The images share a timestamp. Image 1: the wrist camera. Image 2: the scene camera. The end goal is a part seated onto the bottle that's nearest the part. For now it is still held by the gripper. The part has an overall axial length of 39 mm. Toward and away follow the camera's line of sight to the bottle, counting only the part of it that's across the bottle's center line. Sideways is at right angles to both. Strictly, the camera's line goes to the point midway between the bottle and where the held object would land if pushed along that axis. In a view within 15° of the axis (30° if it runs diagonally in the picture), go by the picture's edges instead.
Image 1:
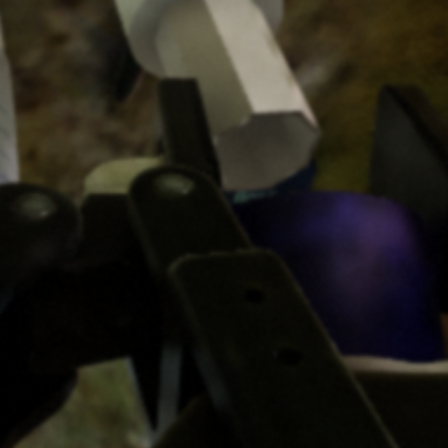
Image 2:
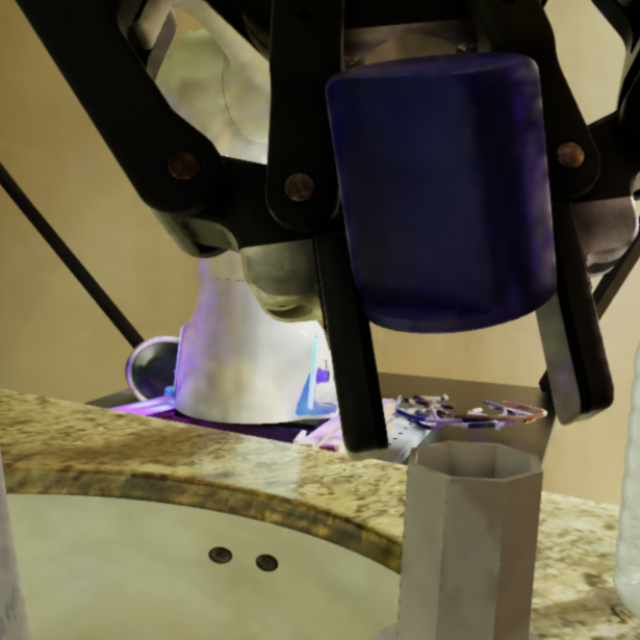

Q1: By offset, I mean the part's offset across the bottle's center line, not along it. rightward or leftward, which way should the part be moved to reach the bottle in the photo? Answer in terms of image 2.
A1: rightward

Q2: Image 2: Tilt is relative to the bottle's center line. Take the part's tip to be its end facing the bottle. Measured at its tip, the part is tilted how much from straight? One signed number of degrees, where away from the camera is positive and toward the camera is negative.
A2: +17°

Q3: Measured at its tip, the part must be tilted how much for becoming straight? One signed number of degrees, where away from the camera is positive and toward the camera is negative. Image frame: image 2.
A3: -17°

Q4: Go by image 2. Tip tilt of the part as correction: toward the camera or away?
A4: As correction, the tip should be tilted 17° toward the camera.

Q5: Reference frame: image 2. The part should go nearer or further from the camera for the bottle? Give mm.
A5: Nearer, 11 mm.

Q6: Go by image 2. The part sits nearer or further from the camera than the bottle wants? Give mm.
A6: Further, 11 mm.

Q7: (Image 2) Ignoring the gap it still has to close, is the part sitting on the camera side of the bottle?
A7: No

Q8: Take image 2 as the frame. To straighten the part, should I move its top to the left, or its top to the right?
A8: Top to the right
